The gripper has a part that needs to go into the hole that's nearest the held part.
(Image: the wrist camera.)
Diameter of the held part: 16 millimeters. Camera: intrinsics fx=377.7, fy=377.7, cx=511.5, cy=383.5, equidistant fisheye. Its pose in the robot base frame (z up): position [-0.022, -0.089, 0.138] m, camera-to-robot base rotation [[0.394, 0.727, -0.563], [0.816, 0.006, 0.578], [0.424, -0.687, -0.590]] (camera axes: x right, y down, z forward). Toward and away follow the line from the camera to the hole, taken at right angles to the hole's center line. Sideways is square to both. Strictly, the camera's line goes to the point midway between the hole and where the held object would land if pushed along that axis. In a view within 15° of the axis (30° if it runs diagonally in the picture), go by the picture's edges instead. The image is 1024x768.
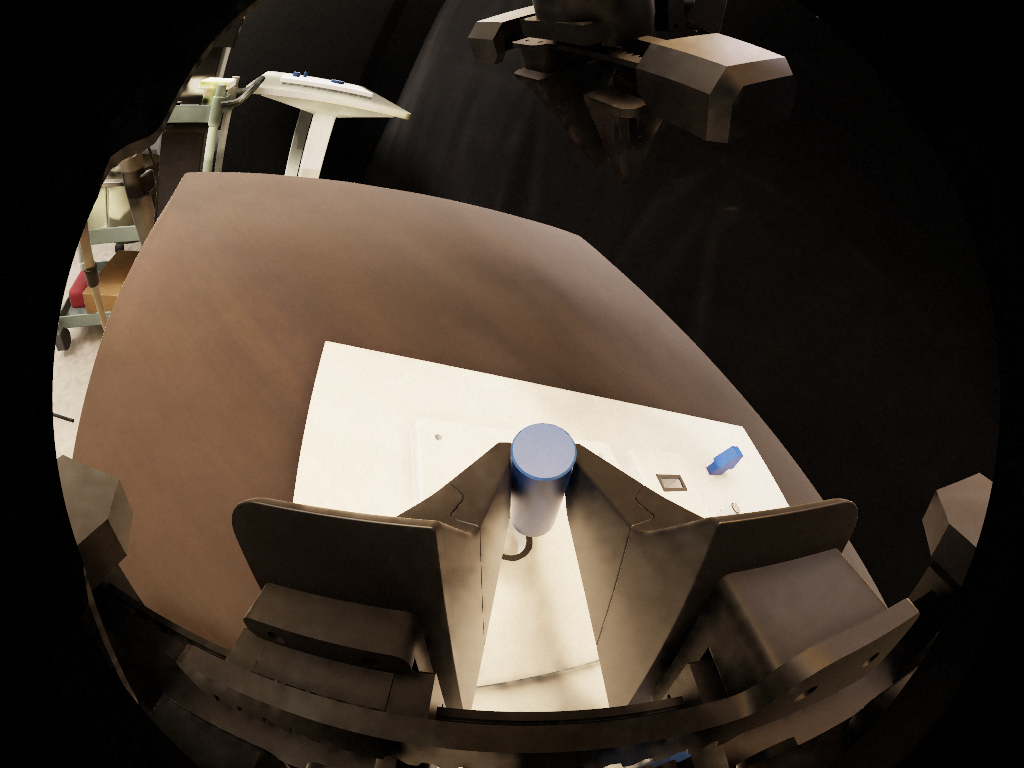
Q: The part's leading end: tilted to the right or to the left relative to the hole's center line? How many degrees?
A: Right, 11 deg
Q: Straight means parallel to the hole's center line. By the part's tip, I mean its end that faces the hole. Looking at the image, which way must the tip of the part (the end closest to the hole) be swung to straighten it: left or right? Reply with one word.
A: left
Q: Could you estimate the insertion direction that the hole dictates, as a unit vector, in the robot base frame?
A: [0.00, 0.00, -1.00]
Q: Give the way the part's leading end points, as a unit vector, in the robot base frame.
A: [0.02, 0.45, -0.89]
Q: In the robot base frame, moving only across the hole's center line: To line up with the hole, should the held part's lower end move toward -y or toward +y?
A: -y
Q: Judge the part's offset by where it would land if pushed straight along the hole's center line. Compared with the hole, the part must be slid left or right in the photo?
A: Left
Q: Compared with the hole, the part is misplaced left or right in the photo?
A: Right
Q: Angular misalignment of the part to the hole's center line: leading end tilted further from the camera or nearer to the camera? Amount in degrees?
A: Further, 24 deg
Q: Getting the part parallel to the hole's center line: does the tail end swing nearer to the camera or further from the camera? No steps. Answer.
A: Further
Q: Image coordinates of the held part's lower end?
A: (533, 516)
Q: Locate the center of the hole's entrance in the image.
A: (507, 535)
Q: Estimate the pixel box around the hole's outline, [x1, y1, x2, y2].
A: [487, 515, 527, 555]
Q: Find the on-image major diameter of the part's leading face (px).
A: 45 px
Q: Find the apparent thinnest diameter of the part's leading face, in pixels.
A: 42 px
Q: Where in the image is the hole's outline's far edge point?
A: (520, 523)
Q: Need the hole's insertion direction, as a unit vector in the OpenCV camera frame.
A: [-0.42, 0.69, 0.59]
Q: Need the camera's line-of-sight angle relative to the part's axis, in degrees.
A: 19 deg
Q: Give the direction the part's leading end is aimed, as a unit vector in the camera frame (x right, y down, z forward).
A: [-0.01, 0.63, 0.78]
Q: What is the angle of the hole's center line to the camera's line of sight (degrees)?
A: 35 deg
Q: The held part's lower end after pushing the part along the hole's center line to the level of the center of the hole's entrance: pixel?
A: (511, 536)
